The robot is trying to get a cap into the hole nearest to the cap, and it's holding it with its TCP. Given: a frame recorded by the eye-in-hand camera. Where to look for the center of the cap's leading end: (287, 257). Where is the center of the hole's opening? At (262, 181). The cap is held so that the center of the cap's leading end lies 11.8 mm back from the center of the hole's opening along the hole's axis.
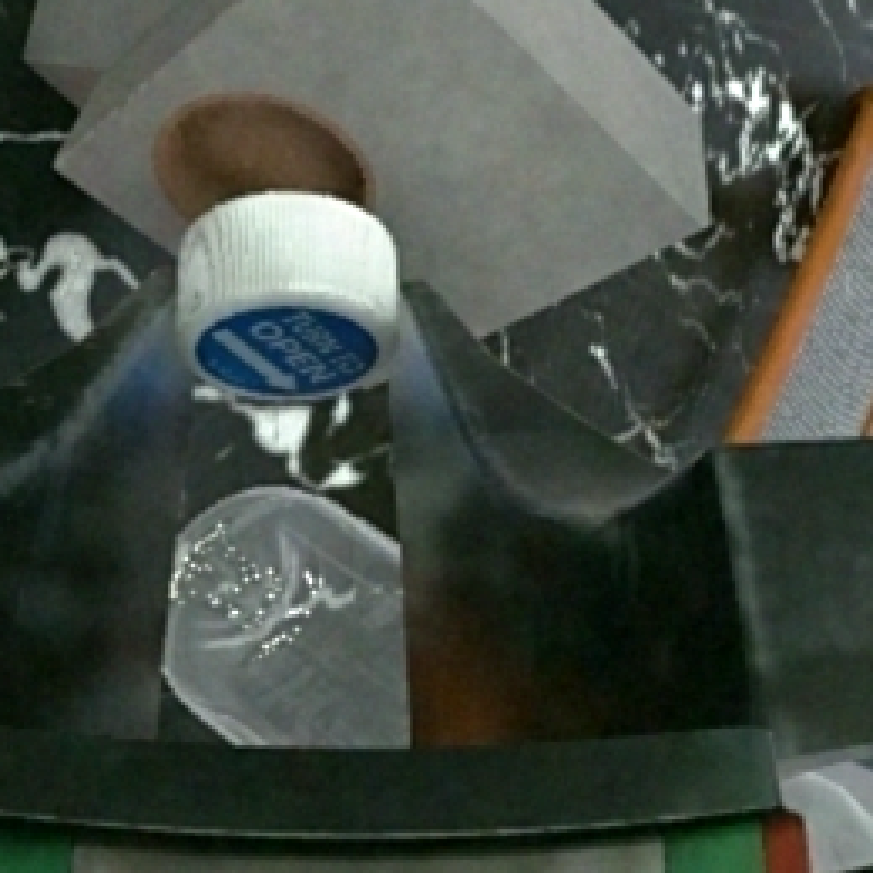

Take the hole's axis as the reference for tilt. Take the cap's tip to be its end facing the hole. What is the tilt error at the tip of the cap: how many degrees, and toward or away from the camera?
4° toward the camera
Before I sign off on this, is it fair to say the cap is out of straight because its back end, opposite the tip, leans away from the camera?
Yes
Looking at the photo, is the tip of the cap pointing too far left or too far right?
It's pointing too far left.
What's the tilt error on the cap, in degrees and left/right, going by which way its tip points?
13° left
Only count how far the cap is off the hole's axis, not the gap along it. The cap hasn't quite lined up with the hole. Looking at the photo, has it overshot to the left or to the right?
It has overshot to the right.
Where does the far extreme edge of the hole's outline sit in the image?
(243, 246)
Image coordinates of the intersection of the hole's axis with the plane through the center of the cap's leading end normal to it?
(243, 239)
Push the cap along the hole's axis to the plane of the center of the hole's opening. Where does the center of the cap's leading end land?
(304, 198)
